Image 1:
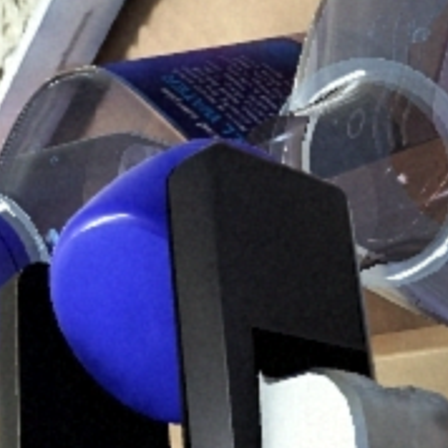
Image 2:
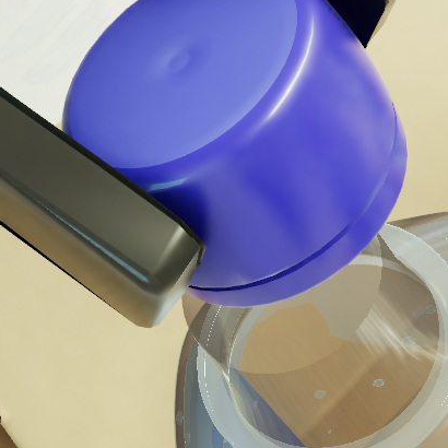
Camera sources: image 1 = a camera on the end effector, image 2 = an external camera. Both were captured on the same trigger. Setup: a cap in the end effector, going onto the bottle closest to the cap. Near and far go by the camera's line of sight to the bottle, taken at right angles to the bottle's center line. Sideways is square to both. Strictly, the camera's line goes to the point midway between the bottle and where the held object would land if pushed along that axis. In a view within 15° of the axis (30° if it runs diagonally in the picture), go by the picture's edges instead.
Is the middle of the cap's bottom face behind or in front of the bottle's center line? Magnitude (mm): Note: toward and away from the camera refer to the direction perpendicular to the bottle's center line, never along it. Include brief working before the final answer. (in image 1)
Image 1: leading end at (238, 241), bottle at (298, 202)
Image 2: leading end at (281, 194), bottle at (278, 275)
Let g be the gap along the axis, d the offset away from image 1's camera, and s the offset downward in image 1
s ≈ 1.9 mm
In image 1 it looks 9.0 mm out along the axis: 0.57 g + 0.82 d - 0.01 s = 9.0
In image 2 it looks 5.3 mm across the axis (right is positive): 0.97 d - 0.26 s = 5.3
Solving: g = 7.2 mm, d = 6.0 mm
Final answer: behind, 6.0 mm

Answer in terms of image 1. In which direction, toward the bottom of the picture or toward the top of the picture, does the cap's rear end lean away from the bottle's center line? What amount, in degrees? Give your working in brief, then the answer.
Leading end at (238, 241)
20 mm back along its center line: (150, 316)
If it were straight, that would be at (136, 283)
The difference has a component of 36.7 px toward the bottom of the picture
At about 8.81 px/mm, that's 36.7 / 8.81 = 4.2 mm
Its rear end leans asin(4.2 / 20) = 12° that way, so its leading end points toward the top of the picture
Final answer: down, 12 deg

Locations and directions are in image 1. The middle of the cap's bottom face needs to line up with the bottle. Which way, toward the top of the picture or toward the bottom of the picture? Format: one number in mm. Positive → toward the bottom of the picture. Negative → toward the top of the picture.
-1.9
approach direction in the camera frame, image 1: [0.61, -0.22, 0.76]
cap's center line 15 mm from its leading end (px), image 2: (212, 106)
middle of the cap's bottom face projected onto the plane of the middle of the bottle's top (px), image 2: (302, 225)
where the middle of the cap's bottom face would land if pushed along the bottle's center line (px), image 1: (269, 229)

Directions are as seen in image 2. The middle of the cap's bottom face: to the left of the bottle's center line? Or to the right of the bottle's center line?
right

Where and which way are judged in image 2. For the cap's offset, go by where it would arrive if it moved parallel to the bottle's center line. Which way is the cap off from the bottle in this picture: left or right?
right
